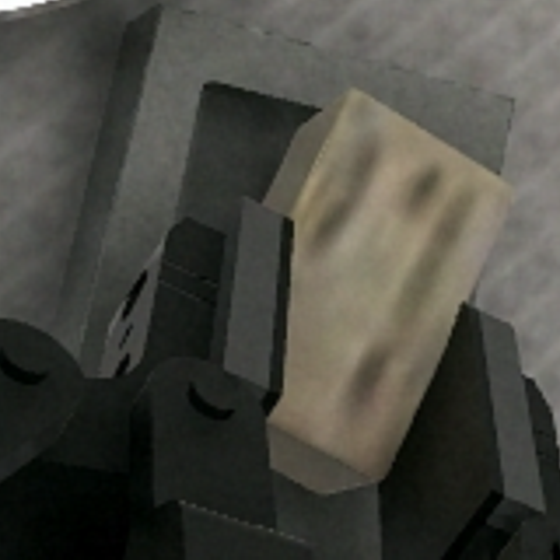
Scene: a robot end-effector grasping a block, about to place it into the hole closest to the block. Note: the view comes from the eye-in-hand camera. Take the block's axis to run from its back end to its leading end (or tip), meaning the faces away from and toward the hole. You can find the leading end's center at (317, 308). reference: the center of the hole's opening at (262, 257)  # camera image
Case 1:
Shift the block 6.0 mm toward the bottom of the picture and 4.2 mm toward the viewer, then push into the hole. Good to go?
Not yet. That move goes the wrong way. Swing the block's back end 13° toward the bottom of the picture and 4° toward the viewer, pivoting on its leading end. Roll it 17° anticlockwise, as seen from its back end. Move the block 6.0 mm toward the top of the picture and 4.2 mm toward the viewer. Then push it straight in.

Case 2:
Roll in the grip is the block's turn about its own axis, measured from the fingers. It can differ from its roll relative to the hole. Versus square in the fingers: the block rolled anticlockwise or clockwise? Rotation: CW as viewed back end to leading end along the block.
Clockwise

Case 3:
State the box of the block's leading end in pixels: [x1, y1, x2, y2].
[156, 122, 459, 506]

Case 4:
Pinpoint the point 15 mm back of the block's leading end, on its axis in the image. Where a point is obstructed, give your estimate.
(363, 284)

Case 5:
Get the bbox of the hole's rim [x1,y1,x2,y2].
[129, 78, 386, 435]

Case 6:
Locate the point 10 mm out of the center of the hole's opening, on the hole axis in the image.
(283, 258)

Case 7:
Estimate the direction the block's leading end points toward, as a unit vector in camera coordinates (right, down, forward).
[-0.45, 0.31, 0.84]

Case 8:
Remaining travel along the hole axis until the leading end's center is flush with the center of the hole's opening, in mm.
12.5 mm

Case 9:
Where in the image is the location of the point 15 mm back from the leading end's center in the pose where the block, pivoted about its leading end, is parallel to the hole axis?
(354, 312)

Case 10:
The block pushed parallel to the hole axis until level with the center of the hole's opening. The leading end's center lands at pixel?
(289, 305)
